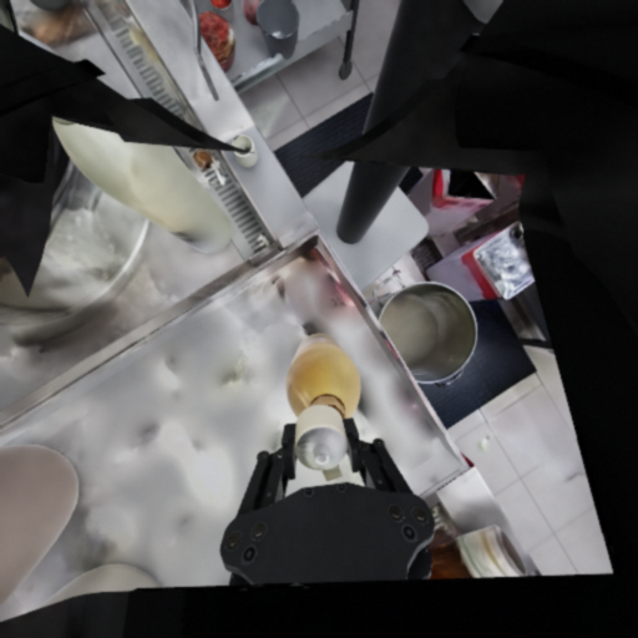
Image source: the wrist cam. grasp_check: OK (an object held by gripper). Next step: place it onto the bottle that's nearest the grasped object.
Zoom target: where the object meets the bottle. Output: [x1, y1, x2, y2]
[250, 360, 380, 490]
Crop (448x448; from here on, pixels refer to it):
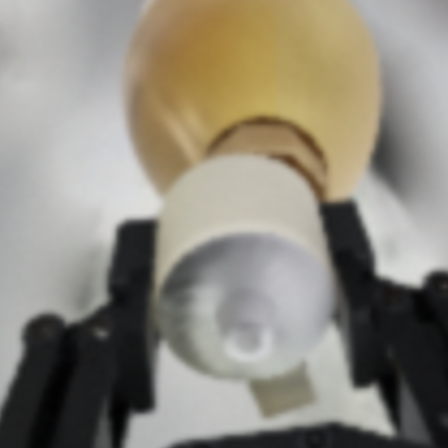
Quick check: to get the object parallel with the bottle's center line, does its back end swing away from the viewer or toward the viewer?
Toward
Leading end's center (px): (239, 222)
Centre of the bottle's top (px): (266, 209)
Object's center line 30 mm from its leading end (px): (247, 337)
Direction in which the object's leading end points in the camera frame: [-0.05, -0.21, 0.98]
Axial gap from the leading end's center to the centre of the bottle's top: 5 mm
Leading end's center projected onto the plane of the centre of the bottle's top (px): (238, 212)
